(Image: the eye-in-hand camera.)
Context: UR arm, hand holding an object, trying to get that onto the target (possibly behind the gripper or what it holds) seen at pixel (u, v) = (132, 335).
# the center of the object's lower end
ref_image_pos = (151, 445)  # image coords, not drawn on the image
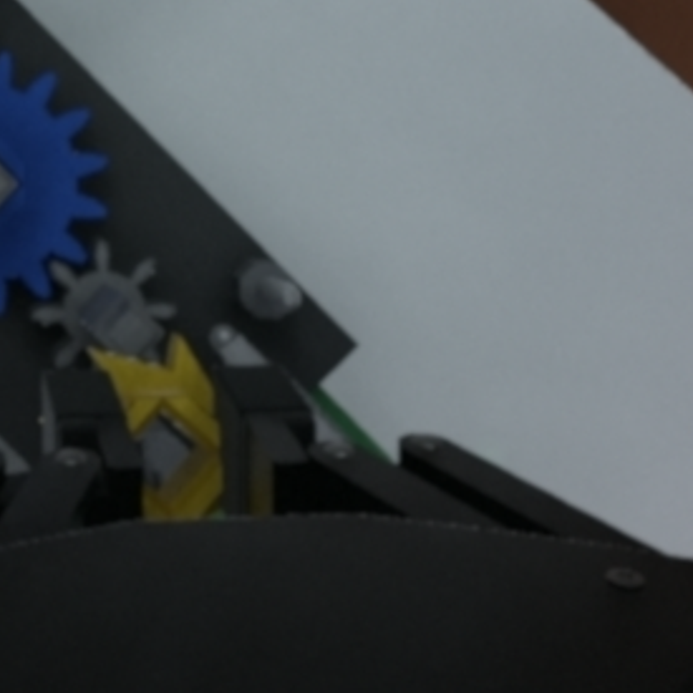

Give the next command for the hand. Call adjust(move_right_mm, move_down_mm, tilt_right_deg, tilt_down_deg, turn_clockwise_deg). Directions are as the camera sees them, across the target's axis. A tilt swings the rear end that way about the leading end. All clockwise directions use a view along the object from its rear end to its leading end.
adjust(1.3, -12.1, 0, 4, 0)
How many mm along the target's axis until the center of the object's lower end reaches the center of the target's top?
Can't tell exactly from nearly end-on: about 20 to 46 mm. A look from the side would help.
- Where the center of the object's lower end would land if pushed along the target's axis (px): (124, 413)
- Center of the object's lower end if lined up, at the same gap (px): (159, 357)
